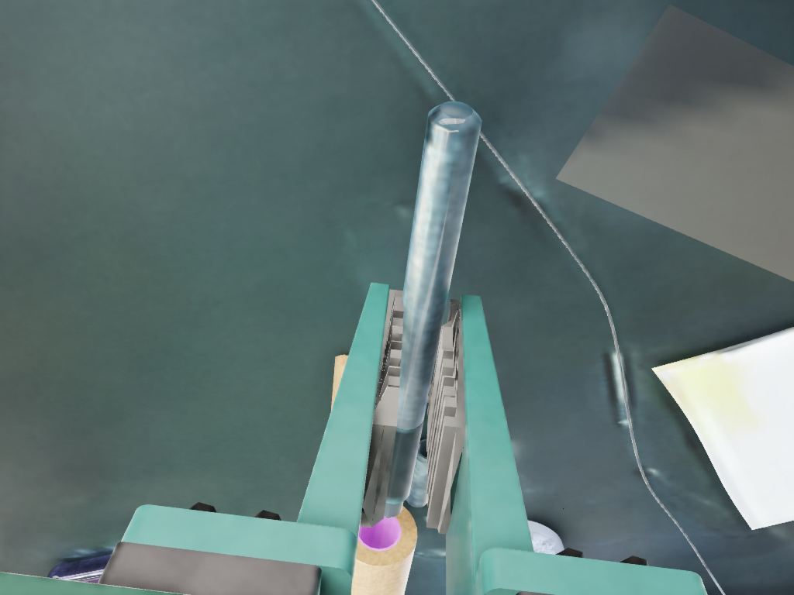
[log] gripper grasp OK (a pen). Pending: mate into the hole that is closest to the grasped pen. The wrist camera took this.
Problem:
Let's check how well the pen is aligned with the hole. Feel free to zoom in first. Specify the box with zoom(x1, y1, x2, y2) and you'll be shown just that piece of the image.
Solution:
zoom(320, 440, 450, 570)
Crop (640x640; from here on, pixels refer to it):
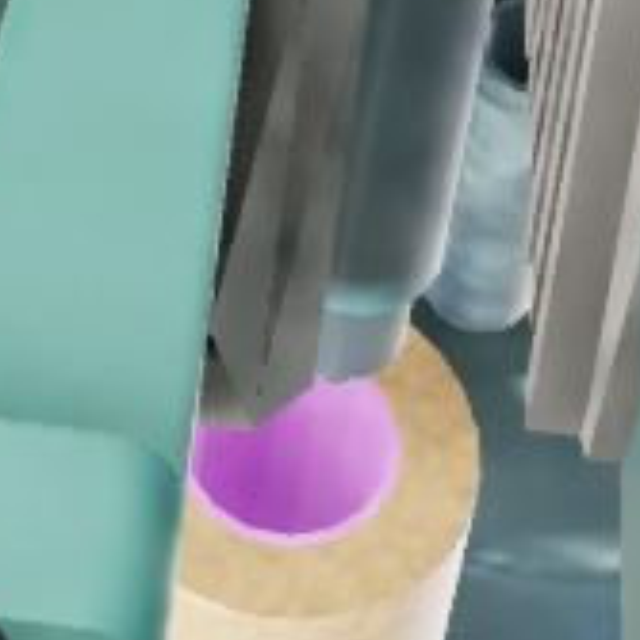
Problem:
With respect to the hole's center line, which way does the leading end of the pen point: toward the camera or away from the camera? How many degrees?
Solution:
Away, 2°
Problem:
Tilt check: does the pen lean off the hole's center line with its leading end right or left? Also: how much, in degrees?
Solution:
0°
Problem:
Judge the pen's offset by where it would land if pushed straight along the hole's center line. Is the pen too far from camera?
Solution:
Yes
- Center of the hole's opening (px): (287, 442)
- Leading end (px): (335, 378)
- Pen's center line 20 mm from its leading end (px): (370, 175)
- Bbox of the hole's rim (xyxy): [183, 352, 390, 536]
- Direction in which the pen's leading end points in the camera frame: [-0.10, 0.72, 0.68]
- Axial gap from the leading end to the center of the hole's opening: 6.3 mm
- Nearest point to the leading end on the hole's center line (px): (298, 380)
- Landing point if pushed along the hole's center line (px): (324, 439)
